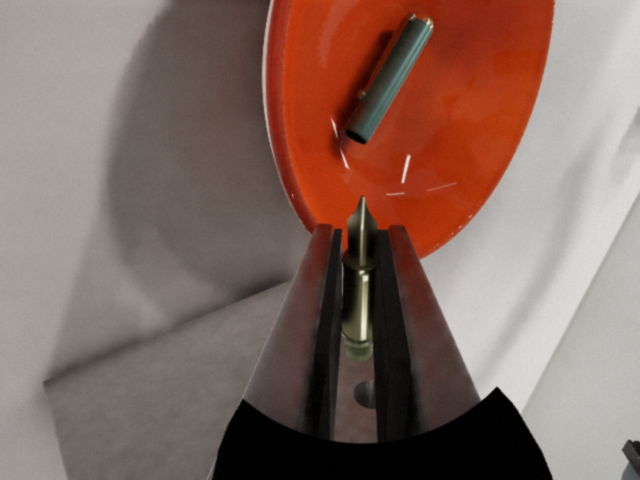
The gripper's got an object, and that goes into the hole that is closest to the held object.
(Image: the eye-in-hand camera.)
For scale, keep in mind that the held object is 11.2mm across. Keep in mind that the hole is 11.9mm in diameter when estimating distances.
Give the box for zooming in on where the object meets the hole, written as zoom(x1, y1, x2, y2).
zoom(180, 180, 480, 480)
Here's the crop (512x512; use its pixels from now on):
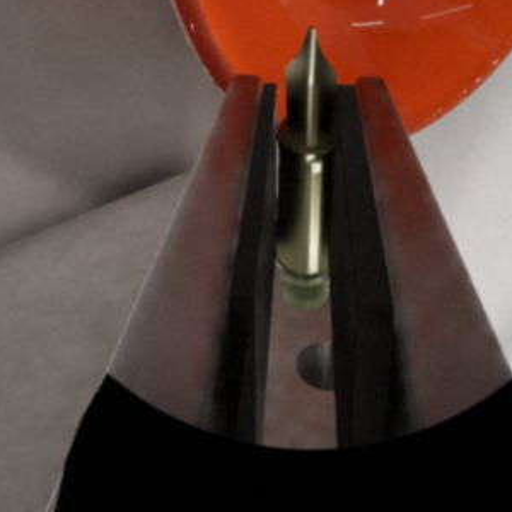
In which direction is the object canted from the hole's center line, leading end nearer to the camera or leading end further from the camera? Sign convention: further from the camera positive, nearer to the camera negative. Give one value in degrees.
17
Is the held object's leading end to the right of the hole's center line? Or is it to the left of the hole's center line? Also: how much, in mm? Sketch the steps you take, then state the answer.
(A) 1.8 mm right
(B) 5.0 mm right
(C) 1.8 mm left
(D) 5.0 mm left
Leading end at [304, 290], hole at [326, 365]
Gap along the axis ≈ 21.1 mm
Pushed straight in, it lands at [300, 374]
Its miss has a component of 26.1 px to the left
Scale that way ≈ 5.26 px/mm
Offset = 26.1 / 5.26 = 5.0 mm
Answer: D
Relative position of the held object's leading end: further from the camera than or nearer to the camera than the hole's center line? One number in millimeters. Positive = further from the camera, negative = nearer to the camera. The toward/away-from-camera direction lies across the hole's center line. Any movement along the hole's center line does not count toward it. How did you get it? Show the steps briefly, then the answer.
Leading end at [304, 290], hole at [326, 365]
Gap along the axis ≈ 21.1 mm
Pushed straight in, it lands at [300, 374]
Its miss has a component of 11.9 px nearer to the camera
Scale that way ≈ 4.11 px/mm
Offset = 11.9 / 4.11 = 2.9 mm
Answer: -2.9
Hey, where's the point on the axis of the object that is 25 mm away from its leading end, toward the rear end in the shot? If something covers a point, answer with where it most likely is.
[307, 203]
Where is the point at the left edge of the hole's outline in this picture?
[295, 362]
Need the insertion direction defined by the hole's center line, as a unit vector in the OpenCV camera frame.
[0.00, 0.88, 0.47]
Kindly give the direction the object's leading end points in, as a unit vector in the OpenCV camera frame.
[0.05, 0.71, 0.70]
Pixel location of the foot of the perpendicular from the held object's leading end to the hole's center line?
[333, 281]
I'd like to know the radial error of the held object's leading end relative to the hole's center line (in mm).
5.7
